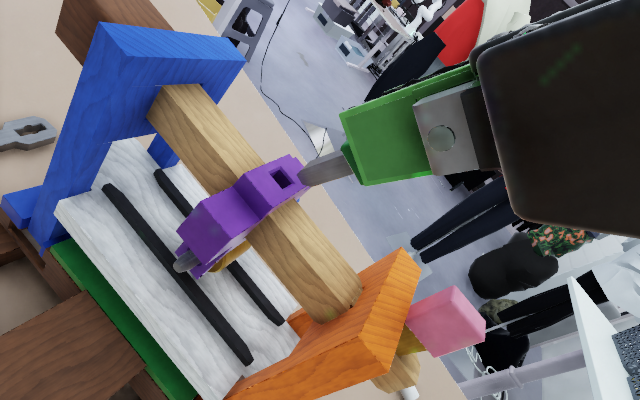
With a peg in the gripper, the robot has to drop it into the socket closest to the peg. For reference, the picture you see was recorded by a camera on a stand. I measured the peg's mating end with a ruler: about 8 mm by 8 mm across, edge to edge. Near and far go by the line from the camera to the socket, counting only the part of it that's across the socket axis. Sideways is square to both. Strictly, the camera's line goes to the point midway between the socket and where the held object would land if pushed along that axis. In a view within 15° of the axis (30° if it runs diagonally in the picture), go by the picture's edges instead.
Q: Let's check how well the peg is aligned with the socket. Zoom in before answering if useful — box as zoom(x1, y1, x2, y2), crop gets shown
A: zoom(190, 100, 370, 280)
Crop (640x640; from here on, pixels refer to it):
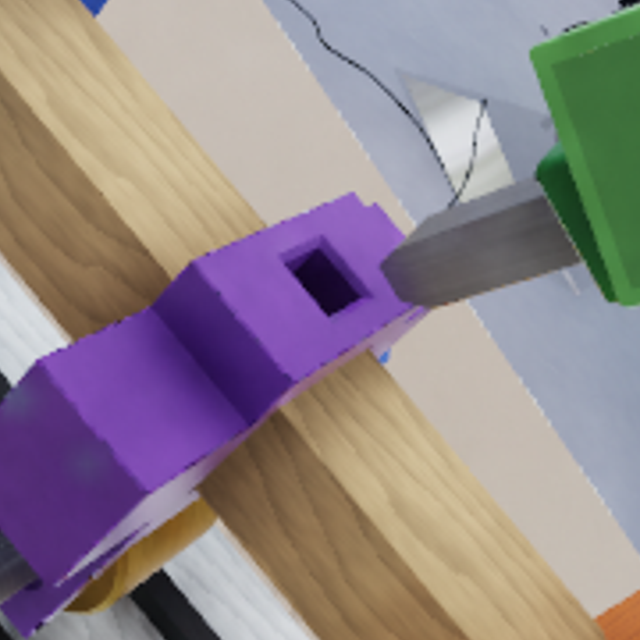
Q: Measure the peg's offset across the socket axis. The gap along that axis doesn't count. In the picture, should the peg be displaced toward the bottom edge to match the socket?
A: No
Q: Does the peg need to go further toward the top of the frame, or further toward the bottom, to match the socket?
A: Further toward the top
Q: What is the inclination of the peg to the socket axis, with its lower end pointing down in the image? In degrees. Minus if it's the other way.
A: -17
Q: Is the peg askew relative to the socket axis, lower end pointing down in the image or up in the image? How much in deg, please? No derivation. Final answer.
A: 17° up
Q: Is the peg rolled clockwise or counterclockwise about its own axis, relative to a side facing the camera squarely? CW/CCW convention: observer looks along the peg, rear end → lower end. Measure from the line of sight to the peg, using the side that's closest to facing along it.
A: Counterclockwise
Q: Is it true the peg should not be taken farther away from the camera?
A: No
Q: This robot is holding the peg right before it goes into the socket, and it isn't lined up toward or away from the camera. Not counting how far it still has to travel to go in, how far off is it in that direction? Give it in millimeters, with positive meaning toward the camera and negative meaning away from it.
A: +6 mm
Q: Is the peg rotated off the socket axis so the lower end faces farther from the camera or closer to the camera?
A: Farther
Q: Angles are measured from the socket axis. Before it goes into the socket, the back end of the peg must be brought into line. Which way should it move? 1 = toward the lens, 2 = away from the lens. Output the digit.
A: 2
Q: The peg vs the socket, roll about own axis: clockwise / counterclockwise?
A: Counterclockwise
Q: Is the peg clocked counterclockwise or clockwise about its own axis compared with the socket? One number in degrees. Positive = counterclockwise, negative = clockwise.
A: 11
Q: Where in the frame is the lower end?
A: (399, 273)
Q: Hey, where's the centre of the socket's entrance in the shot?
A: (327, 277)
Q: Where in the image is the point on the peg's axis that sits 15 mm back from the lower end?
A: (497, 239)
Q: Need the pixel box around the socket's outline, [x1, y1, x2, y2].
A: [282, 238, 370, 317]
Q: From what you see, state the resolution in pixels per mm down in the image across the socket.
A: 8.2
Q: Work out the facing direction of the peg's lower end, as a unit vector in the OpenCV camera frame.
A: [-0.73, 0.19, 0.66]
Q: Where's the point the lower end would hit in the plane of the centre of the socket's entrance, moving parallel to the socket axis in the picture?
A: (339, 330)
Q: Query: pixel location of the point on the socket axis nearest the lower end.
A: (384, 219)
